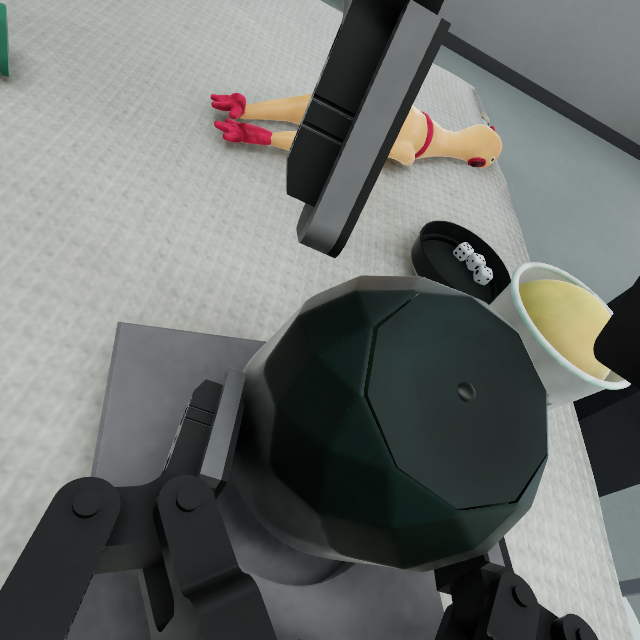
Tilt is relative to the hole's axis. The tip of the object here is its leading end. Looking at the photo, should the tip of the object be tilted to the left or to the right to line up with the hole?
To the left.
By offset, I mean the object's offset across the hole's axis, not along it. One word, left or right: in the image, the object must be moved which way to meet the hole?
left
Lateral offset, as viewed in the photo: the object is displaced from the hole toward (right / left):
Right
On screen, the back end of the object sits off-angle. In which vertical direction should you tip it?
Up
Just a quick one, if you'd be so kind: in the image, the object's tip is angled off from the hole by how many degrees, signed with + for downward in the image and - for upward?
-16°
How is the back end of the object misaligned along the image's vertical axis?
Tilted down
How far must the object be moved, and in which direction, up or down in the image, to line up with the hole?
2.8 mm down
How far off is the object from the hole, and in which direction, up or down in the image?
2.8 mm up
